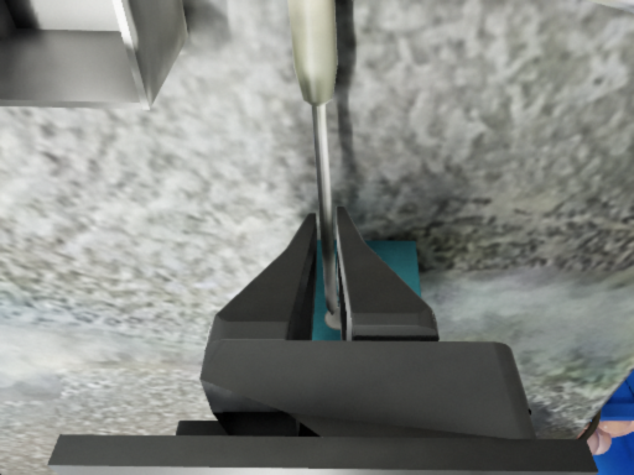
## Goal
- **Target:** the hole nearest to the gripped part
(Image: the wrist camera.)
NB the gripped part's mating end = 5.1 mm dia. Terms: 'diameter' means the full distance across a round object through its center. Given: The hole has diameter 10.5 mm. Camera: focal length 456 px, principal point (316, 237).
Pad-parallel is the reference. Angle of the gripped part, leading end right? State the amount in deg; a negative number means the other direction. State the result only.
3

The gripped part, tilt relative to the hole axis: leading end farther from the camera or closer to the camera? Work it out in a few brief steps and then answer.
If it were straight, the gripped part would be seen about 36° from end-on
It's seen about 51° from end-on
Its back end leans 51 - 36 = 15° farther from the camera, so its leading end points closer to the camera
=> closer

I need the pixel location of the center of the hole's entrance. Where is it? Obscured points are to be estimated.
(338, 318)

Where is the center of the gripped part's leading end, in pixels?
(332, 314)

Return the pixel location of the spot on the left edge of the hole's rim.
(325, 318)

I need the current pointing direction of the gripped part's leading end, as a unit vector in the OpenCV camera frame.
[0.07, 0.87, 0.50]

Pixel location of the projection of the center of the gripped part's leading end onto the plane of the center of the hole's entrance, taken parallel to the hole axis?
(332, 317)

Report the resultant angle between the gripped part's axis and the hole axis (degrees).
15

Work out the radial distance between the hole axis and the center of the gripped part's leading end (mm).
2.4
